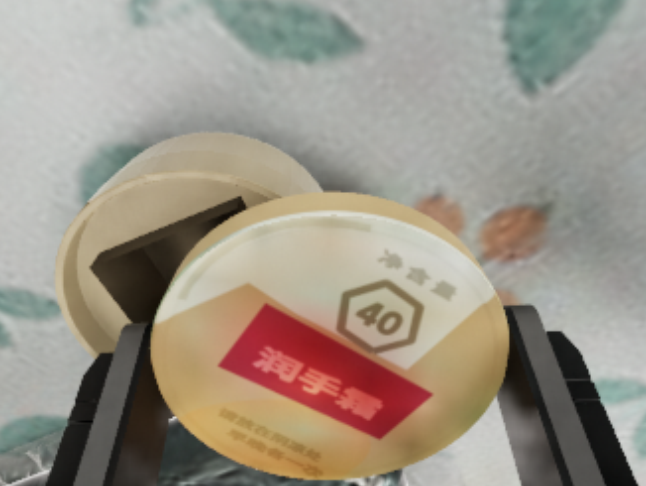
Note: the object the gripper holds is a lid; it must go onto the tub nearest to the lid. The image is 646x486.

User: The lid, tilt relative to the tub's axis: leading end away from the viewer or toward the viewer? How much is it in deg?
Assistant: 0.7° toward
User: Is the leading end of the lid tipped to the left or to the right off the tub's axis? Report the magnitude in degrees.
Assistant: 0.1° right
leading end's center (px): (329, 335)
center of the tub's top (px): (202, 302)
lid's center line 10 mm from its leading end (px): (330, 369)
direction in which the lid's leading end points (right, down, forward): [0.00, -0.46, 0.89]
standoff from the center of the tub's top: 7 mm
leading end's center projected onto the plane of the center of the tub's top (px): (328, 315)
